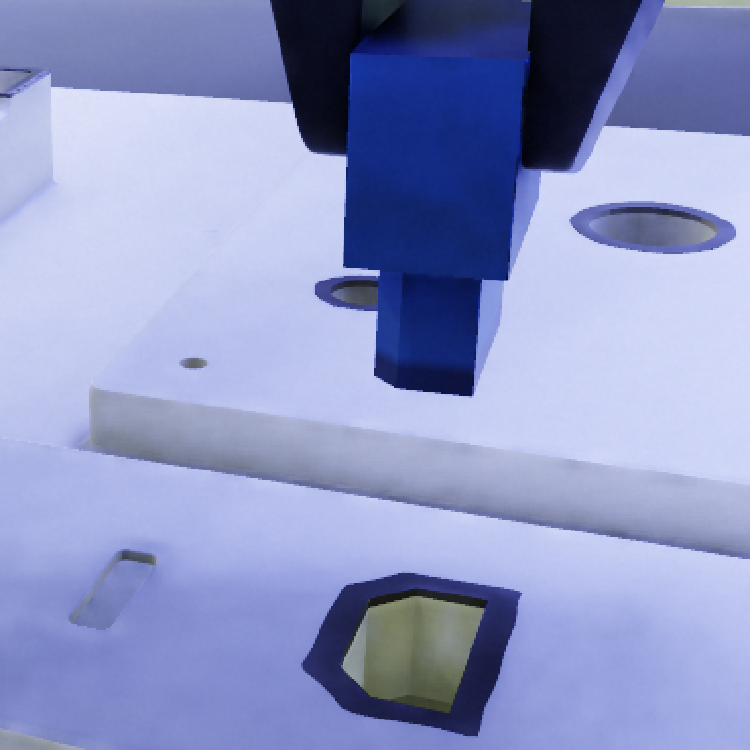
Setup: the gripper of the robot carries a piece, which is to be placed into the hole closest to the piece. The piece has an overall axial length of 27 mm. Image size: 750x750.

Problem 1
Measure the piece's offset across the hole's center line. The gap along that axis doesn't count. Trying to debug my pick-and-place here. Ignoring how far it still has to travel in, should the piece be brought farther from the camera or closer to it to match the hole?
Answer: Closer
